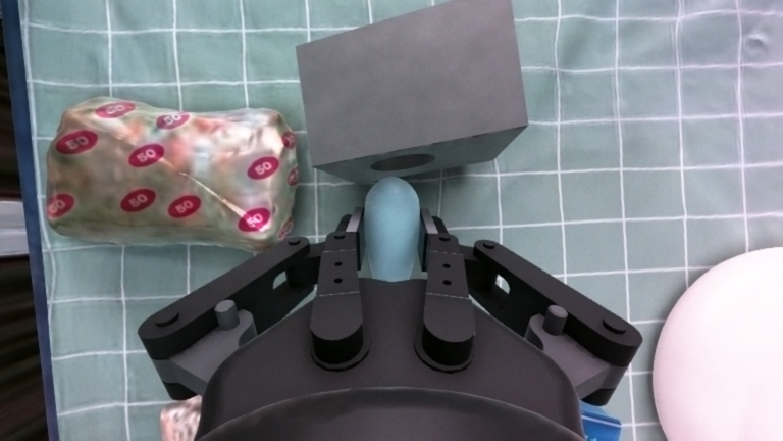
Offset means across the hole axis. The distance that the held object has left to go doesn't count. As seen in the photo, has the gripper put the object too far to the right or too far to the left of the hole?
It has put it too far to the left.

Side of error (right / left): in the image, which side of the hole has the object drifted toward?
Left

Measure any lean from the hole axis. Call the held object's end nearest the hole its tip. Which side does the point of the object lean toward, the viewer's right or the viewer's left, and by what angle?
The viewer's right, 8.5°

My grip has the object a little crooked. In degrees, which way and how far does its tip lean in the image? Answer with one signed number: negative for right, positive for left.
-8.5°

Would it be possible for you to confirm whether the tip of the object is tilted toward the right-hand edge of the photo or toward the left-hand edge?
It is tilted toward the right-hand edge.
